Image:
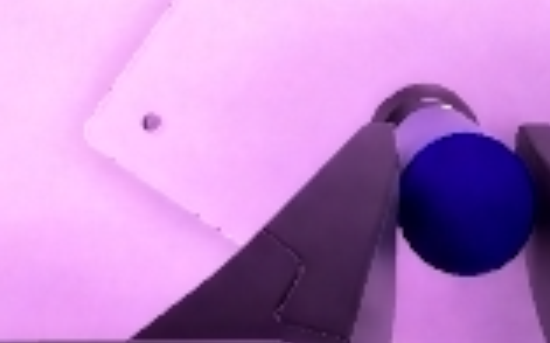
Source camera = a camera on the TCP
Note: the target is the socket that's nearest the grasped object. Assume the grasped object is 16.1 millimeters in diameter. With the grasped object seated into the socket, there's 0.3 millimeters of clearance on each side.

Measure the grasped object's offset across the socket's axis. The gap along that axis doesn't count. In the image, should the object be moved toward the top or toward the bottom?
Top
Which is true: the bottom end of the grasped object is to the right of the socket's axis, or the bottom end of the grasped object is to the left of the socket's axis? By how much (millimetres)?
1 mm right
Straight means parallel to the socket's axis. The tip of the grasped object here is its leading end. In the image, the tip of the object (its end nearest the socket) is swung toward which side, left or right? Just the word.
right
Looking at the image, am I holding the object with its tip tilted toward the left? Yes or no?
No
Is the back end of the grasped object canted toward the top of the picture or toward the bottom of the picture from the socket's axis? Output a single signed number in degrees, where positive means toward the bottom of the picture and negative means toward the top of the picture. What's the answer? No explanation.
6
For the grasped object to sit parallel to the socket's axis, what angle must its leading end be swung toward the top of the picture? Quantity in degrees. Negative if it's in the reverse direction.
-6
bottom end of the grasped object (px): [436, 153]
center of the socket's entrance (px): [424, 143]
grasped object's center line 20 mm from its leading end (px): [446, 169]
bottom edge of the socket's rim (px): [425, 191]
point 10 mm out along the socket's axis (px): [431, 143]
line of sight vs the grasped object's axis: 8°
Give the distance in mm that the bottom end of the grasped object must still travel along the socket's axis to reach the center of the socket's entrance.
Can't tell exactly from nearly end-on: roughly 9 to 26 mm. A side view would settle it.
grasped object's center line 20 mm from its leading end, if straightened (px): [453, 155]
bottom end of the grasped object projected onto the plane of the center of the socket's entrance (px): [427, 152]
